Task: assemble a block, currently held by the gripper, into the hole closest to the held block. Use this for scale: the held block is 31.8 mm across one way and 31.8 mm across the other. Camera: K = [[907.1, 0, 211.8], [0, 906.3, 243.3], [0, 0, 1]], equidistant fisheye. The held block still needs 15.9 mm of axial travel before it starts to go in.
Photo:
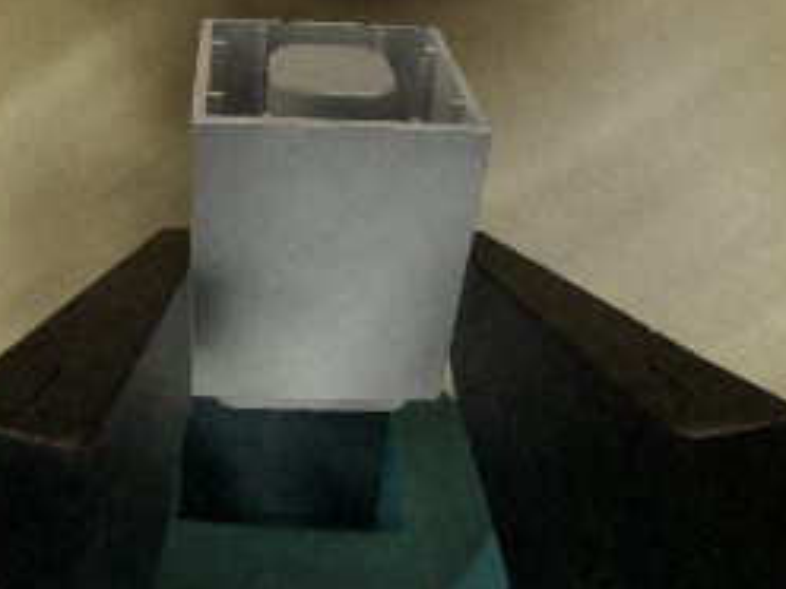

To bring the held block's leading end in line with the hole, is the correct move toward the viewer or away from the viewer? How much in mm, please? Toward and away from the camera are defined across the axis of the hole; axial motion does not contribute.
4 mm toward
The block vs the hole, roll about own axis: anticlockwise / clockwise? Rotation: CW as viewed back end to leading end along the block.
Anticlockwise
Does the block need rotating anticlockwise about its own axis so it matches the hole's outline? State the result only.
No
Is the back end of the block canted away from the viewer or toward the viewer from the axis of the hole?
Toward
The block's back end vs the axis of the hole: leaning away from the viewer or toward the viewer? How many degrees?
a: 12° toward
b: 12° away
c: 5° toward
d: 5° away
a
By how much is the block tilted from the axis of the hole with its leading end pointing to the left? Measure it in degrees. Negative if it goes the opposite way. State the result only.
1
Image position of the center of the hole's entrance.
(279, 452)
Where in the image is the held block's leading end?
(307, 347)
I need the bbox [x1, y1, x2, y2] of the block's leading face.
[212, 289, 410, 412]
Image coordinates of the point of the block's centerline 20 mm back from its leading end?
(318, 230)
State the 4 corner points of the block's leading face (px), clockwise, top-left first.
(217, 289), (387, 294), (410, 412), (212, 409)
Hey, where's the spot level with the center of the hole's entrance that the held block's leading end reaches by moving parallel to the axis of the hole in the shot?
(301, 439)
